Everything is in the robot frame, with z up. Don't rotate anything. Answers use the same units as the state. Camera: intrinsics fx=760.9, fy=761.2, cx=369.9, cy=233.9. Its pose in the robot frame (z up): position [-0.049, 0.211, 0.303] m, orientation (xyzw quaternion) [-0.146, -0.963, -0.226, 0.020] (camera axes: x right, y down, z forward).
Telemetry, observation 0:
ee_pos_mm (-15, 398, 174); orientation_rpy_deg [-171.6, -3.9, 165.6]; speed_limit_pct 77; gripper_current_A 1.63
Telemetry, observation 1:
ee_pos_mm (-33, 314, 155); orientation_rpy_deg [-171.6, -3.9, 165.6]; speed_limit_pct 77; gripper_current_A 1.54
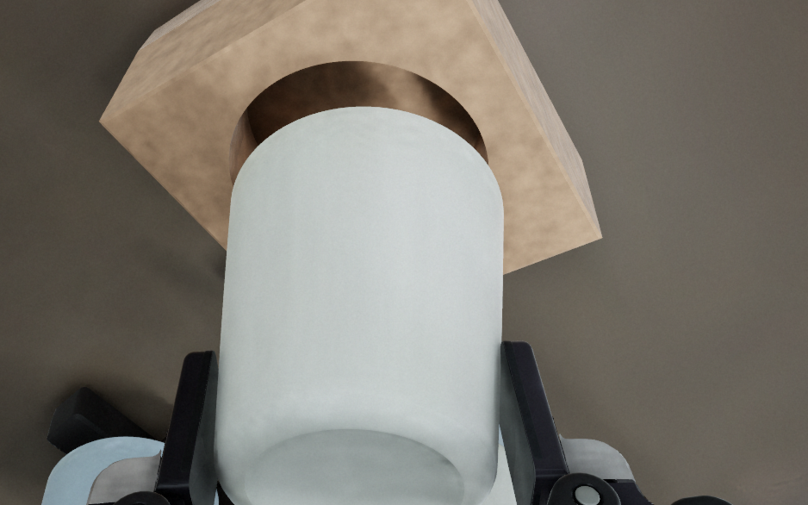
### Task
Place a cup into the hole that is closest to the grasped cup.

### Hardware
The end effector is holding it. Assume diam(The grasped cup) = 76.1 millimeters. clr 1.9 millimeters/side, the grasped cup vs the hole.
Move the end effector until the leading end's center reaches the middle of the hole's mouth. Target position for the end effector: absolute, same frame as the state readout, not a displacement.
(-34, 310, 130)
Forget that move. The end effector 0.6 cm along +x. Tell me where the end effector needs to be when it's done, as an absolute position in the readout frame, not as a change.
(-27, 314, 155)
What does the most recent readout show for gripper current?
1.54 A
